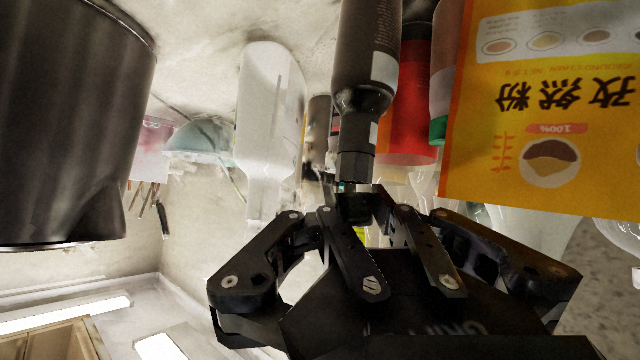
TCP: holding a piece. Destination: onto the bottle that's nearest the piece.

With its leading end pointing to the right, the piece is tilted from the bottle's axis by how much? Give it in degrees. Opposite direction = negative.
-7.3

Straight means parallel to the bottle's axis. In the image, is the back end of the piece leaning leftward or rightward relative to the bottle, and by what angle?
Rightward, 7.3°

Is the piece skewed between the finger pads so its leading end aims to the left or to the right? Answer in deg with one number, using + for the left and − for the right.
0.6

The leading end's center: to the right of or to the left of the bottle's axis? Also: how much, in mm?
left, 1.5 mm

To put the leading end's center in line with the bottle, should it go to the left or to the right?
right
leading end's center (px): [350, 193]
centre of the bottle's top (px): [352, 182]
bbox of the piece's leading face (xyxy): [328, 192, 371, 194]
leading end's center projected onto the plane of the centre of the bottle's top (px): [350, 182]
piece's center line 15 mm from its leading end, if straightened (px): [348, 212]
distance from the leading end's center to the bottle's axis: 1.6 mm
